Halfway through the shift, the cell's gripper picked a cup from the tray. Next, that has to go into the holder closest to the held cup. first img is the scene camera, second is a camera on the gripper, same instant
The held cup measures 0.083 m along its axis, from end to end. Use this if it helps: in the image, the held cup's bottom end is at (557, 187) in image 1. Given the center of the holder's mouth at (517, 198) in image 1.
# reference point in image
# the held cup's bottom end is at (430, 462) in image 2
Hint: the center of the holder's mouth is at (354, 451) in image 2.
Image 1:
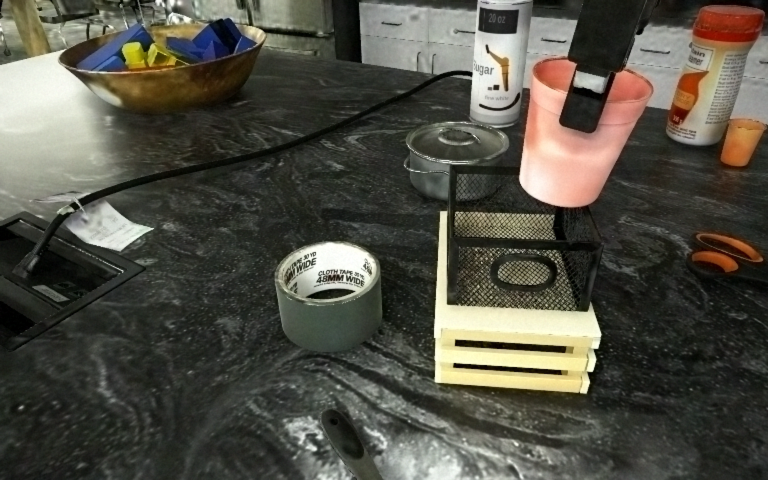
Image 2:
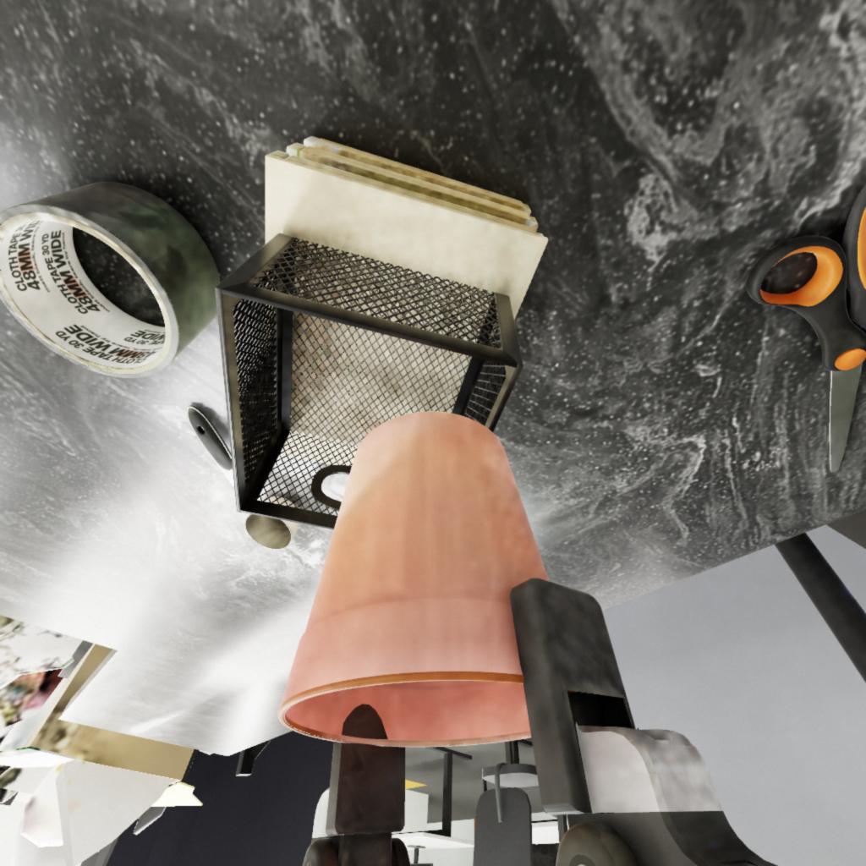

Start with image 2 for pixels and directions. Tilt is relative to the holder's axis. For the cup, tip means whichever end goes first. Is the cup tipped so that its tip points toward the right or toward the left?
Its tip points toward the left.
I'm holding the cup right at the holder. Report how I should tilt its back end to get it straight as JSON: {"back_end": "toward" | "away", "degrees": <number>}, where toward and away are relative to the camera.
{"back_end": "toward", "degrees": 4.2}
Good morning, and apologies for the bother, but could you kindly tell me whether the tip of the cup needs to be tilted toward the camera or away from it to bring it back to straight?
Away
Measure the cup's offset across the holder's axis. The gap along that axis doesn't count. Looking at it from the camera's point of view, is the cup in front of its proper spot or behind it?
front
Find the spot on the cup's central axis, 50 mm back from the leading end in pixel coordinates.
(433, 591)
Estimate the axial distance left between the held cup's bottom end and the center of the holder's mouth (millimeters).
6 mm
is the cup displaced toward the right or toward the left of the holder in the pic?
toward the right
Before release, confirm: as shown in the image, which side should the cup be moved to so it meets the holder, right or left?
Left
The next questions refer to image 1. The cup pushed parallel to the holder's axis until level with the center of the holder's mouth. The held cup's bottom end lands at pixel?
(556, 194)
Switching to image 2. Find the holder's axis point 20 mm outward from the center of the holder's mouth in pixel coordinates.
(343, 489)
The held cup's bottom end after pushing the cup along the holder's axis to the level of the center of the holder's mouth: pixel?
(431, 451)
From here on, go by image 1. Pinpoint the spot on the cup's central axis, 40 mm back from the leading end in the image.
(572, 137)
